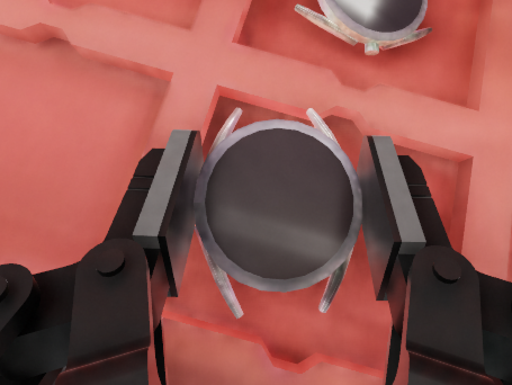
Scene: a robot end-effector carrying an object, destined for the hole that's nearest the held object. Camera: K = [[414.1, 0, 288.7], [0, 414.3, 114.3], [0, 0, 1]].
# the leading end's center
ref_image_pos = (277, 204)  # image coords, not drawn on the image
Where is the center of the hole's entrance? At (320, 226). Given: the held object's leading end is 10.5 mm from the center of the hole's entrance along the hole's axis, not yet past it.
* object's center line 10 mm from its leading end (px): (280, 199)
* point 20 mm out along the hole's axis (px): (332, 223)
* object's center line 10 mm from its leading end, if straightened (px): (279, 201)
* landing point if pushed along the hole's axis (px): (275, 207)
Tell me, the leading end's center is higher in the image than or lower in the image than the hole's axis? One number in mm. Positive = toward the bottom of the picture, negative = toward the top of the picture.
-5.8
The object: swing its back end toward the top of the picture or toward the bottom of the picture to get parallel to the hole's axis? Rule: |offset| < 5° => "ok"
ok
